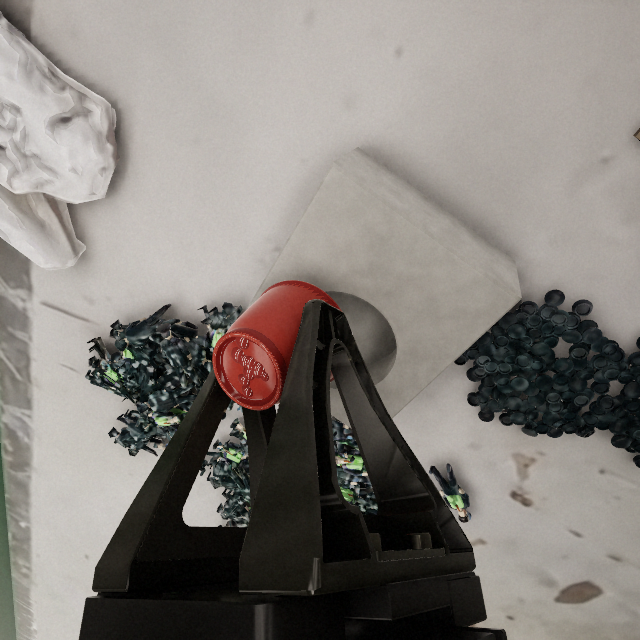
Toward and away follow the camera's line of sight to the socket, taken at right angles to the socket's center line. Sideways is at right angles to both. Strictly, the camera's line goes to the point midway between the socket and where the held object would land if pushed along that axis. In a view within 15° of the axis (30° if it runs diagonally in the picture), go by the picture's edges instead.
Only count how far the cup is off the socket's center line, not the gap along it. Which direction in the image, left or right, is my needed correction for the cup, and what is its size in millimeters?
Right, 14 mm

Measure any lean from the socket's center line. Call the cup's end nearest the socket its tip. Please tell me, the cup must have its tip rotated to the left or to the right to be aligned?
To the left.

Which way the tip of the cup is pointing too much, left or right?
It points too much to the right.

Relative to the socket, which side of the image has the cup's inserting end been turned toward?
Right

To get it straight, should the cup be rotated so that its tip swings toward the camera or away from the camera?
Toward the camera

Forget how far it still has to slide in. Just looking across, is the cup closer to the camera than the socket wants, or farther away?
closer

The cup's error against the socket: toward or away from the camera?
Toward
